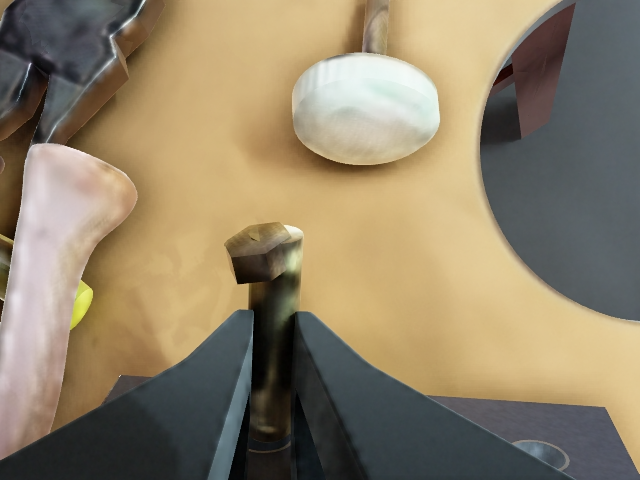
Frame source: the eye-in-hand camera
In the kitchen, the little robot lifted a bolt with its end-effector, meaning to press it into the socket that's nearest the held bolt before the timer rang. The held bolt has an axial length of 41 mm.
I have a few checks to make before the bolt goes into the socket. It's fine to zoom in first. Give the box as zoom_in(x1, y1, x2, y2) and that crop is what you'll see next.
zoom_in(160, 230, 410, 480)
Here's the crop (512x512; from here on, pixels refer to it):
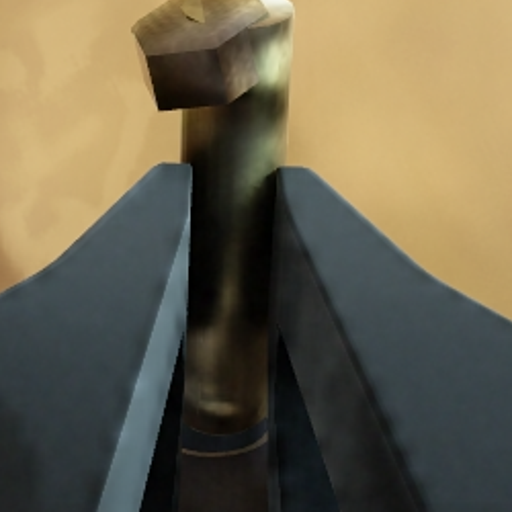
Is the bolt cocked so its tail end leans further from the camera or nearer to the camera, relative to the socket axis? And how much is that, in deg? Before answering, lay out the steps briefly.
If it were straight, the bolt would be seen about 56° from end-on
It's seen about 51° from end-on
Its tail end leans 56 - 51 = 5° nearer to the camera, so its leading end points further from the camera
So: Nearer, 5°
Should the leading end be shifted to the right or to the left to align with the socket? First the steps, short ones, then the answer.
Leading end at (220, 414), socket at (212, 423)
Gap along the axis ≈ 1.0 mm
Pushed straight in, it lands at (220, 423)
Its miss has a component of 7.7 px to the right
Scale that way ≈ 11.19 px/mm
Offset = 7.7 / 11.19 = 0.7 mm
So: Left
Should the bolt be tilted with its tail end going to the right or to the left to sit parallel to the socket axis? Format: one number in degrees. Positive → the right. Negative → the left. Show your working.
Leading end at (220, 414)
30 mm back along its center line: (227, 119)
If it were straight, that would be at (223, 106)
The difference has a component of 3.6 px to the right
At about 12.22 px/mm, that's 3.6 / 12.22 = 0.3 mm
Its tail end leans asin(0.3 / 30) = 1° that way, so its leading end points to the left
So: -1
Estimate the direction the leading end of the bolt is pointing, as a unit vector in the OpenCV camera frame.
[-0.05, 0.91, 0.42]
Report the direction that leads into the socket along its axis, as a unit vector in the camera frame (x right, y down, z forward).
[-0.03, 0.94, 0.34]
